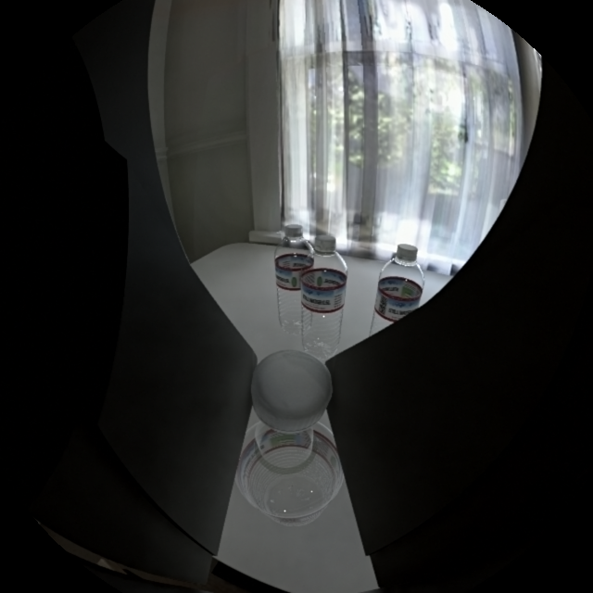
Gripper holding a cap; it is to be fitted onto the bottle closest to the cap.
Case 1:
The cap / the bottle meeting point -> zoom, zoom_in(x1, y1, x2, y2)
zoom_in(170, 320, 360, 510)
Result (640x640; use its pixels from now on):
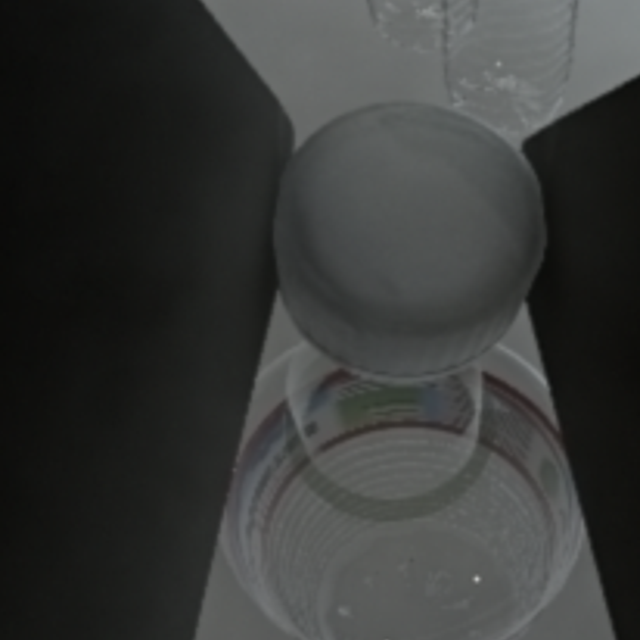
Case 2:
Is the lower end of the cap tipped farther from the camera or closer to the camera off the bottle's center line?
farther
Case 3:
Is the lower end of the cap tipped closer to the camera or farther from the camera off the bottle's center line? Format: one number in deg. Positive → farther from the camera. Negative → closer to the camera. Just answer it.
+9
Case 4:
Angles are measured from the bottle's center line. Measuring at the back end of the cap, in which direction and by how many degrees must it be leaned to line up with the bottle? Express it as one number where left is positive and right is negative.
+6°
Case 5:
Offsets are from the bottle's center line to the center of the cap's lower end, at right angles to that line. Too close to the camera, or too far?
Too far.
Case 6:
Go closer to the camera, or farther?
Closer.
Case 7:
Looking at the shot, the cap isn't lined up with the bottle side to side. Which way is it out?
Right
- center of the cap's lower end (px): [401, 265]
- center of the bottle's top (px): [389, 420]
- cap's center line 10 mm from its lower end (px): [408, 225]
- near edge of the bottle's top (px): [399, 519]
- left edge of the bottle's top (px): [281, 426]
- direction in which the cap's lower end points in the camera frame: [-0.10, 0.76, 0.64]
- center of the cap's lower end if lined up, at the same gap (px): [375, 317]
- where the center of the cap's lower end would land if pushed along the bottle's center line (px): [409, 378]
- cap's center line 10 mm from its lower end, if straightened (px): [398, 213]
